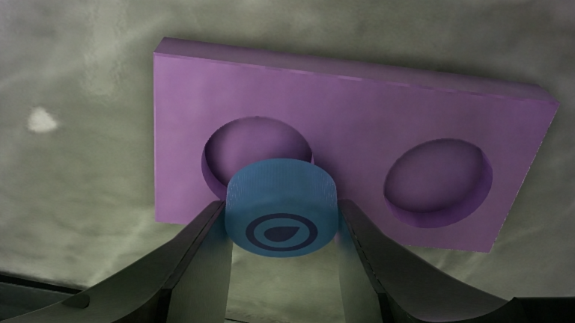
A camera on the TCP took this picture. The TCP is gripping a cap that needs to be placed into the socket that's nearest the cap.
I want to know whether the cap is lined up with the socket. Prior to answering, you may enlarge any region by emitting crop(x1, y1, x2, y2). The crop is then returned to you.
crop(130, 3, 450, 323)
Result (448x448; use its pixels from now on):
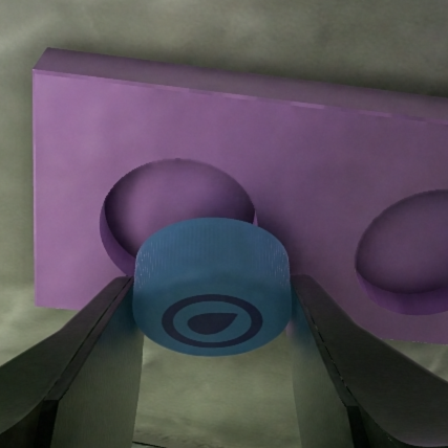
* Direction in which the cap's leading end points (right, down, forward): [-0.01, -0.76, 0.64]
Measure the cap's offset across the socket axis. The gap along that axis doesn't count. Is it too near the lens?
No
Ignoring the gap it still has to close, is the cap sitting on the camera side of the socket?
No
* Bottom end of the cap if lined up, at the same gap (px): (177,247)
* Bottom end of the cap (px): (212,266)
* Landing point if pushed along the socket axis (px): (212,248)
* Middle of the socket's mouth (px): (178,229)
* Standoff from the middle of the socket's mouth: 7.2 mm
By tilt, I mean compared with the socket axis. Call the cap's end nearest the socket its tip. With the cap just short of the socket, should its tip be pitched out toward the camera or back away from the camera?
Back away from the camera
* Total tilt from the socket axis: 18 deg
